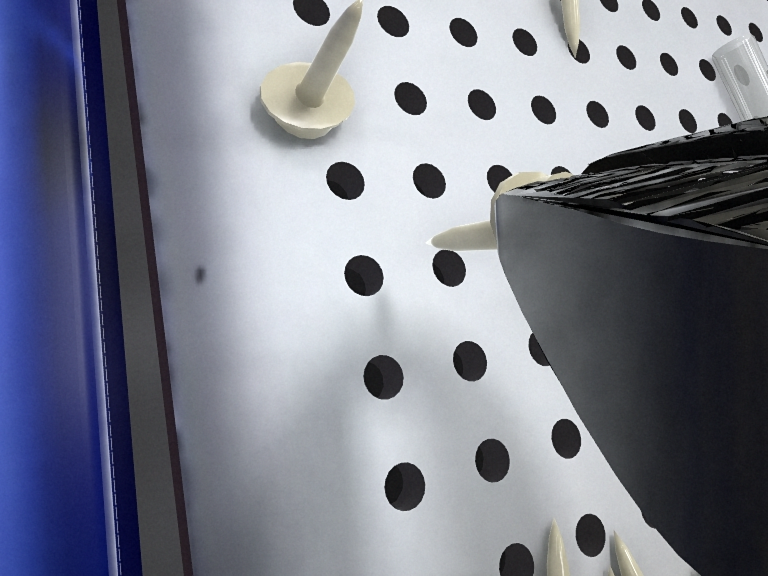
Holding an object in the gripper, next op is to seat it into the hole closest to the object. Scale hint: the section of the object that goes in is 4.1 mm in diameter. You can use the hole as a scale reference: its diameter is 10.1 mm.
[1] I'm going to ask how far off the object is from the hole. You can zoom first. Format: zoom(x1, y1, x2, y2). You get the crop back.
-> zoom(320, 120, 560, 360)
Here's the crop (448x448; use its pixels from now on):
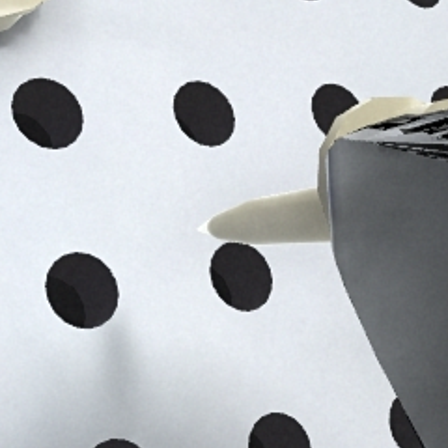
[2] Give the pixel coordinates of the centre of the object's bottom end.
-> (195, 229)
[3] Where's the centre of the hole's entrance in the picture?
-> (82, 290)
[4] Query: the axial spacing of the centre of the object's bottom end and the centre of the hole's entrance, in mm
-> 17.3
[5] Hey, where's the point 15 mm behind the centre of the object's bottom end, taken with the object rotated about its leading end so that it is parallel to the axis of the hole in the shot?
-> (266, 182)
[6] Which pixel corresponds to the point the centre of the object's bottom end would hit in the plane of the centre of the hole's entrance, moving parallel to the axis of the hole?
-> (131, 272)
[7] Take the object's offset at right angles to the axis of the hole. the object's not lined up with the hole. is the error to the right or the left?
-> to the right
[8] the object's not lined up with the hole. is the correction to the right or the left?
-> to the left
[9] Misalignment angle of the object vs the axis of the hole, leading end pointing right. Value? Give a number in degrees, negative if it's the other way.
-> -8
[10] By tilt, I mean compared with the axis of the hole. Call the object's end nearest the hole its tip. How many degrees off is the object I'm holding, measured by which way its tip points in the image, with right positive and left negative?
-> -8°
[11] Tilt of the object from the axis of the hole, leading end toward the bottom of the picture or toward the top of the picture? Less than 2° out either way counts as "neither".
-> up
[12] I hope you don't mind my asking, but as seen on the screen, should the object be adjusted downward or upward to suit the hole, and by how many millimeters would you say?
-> Downward, 3.4 mm
